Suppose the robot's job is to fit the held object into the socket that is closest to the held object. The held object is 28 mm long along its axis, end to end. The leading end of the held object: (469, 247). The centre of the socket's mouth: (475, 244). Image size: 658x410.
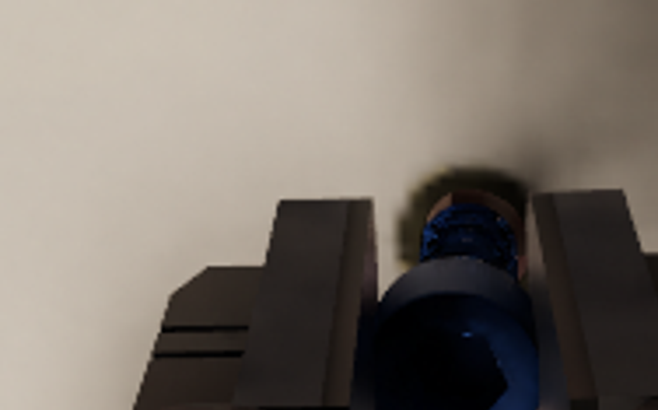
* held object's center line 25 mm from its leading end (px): (455, 360)
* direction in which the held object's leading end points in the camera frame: [0.06, -0.27, 0.96]
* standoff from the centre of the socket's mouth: 1.0 mm
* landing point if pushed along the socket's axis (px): (471, 243)
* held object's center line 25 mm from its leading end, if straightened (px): (389, 358)

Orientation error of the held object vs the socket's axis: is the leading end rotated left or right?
left

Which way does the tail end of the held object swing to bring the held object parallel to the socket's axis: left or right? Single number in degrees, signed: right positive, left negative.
-11
